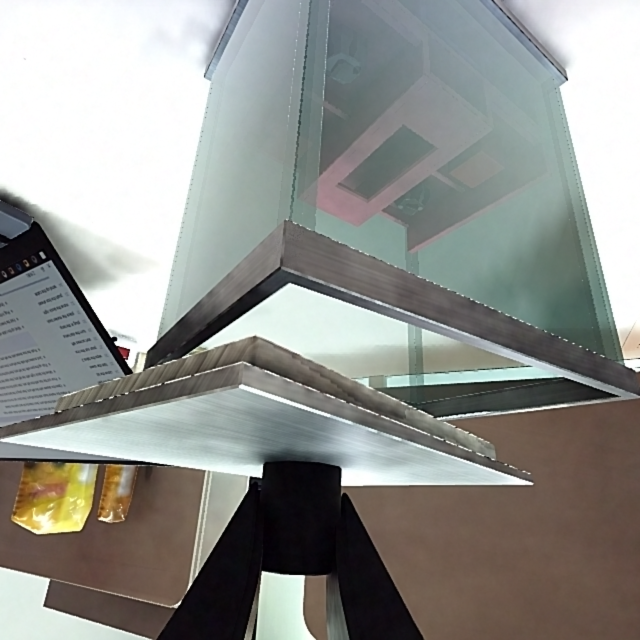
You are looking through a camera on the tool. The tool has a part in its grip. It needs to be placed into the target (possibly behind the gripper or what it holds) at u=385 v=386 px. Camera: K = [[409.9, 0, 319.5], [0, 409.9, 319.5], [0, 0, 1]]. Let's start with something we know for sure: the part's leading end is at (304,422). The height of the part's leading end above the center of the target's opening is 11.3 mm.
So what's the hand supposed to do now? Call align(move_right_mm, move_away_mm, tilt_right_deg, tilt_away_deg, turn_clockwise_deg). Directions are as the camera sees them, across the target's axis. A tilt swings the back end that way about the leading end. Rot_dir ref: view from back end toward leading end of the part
align(22.4, 2.3, 0, 4, -16)
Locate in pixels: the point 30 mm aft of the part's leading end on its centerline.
(296,546)
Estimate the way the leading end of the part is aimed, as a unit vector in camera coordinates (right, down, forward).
[0.05, -0.90, 0.43]
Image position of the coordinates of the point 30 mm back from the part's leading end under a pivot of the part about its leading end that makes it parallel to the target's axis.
(297,545)
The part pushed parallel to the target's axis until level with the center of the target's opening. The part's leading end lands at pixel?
(307,382)
